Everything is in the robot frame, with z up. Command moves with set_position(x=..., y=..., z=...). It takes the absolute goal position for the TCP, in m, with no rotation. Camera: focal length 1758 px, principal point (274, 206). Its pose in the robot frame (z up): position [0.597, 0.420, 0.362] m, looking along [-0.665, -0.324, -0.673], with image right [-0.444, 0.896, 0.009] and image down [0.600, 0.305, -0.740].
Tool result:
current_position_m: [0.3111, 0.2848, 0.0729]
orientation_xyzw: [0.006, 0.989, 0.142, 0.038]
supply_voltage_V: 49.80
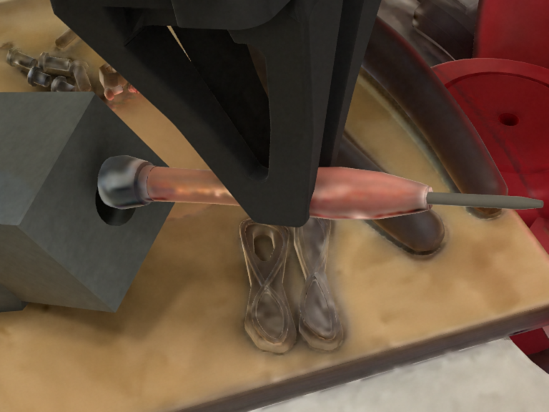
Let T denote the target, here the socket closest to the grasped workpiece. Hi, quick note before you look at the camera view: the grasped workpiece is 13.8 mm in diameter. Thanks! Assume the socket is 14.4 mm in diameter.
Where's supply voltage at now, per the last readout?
49.80 V
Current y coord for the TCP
0.2848 m
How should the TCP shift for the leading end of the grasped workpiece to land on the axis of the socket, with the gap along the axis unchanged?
set_position(x=0.3085, y=0.2887, z=0.0662)
